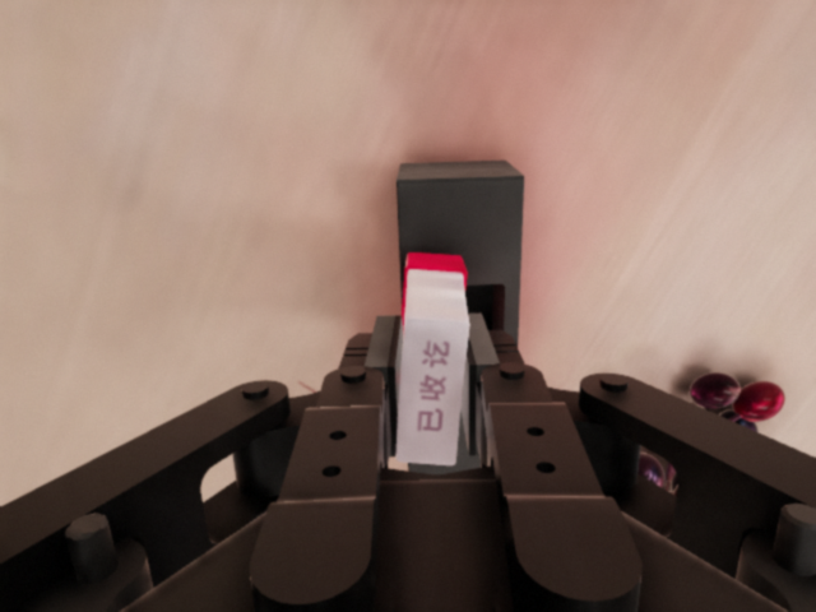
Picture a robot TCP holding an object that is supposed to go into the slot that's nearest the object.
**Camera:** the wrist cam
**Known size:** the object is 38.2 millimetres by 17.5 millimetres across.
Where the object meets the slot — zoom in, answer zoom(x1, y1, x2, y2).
zoom(200, 170, 640, 610)
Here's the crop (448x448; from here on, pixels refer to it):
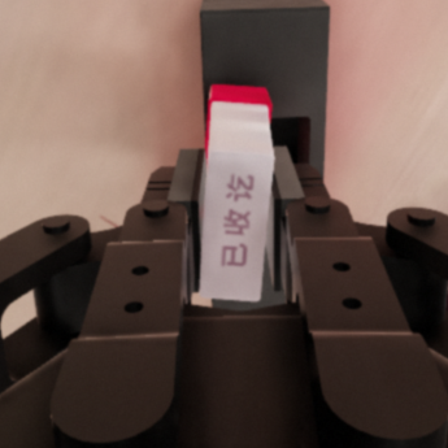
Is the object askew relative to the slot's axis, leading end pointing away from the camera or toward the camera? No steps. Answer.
Away
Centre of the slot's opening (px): (278,175)
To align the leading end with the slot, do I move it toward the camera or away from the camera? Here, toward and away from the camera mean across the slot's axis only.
Away
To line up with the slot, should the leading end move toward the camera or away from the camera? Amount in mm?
Away, 14 mm
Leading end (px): (233,144)
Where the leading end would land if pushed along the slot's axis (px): (233,140)
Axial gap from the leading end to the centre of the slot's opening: 3 mm
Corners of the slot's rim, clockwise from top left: (248,118), (310,116), (307,228), (249,230)
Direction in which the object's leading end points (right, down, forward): [0.03, -0.27, 0.96]
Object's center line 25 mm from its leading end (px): (234,169)
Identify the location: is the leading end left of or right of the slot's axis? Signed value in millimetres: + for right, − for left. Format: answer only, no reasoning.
-13
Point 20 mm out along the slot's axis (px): (285,203)
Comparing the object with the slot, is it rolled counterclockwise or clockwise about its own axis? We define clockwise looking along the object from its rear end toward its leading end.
Clockwise
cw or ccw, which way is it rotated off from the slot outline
cw
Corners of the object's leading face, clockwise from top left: (210,83), (267,87), (255,202), (201,198)
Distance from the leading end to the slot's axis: 19 mm
